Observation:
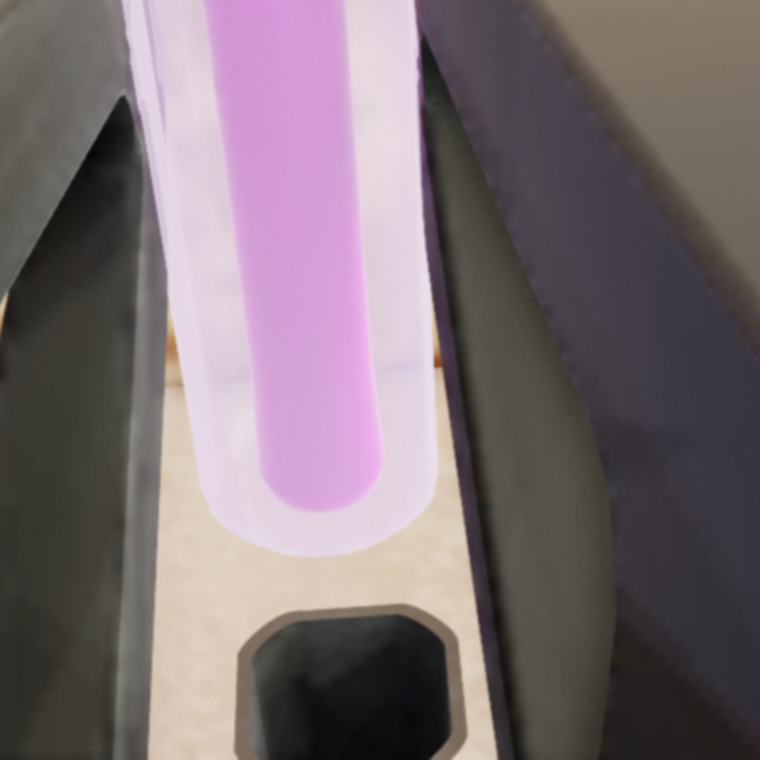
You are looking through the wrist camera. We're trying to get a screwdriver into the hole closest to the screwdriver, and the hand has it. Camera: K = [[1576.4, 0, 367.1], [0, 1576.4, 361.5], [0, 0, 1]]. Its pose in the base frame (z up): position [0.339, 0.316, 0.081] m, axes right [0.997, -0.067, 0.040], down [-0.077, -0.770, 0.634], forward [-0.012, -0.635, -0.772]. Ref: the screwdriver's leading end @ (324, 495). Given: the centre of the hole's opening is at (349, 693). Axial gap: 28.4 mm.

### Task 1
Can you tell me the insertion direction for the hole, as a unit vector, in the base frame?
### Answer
[0.00, -1.00, 0.00]
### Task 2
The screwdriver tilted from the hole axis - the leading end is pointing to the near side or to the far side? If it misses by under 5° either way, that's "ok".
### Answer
ok
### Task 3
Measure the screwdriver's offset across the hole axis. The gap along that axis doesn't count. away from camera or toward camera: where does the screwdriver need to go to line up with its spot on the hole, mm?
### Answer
away from camera, 5 mm
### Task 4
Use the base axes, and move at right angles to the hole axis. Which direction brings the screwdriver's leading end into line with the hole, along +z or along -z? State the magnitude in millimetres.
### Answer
5 mm -z
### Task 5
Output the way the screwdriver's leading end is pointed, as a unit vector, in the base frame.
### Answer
[-0.01, -1.00, 0.01]
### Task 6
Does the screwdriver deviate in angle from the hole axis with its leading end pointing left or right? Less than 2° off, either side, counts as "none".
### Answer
none
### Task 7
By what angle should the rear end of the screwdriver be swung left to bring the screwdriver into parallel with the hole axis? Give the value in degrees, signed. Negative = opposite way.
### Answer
1
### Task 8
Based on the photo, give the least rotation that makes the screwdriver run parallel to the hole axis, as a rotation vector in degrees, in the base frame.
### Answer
[1, 0, 1]
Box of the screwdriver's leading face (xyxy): [222, 428, 426, 569]
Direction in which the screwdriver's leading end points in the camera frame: [0.06, 0.78, 0.63]
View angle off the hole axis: 39°
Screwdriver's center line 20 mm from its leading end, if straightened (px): (298, 271)
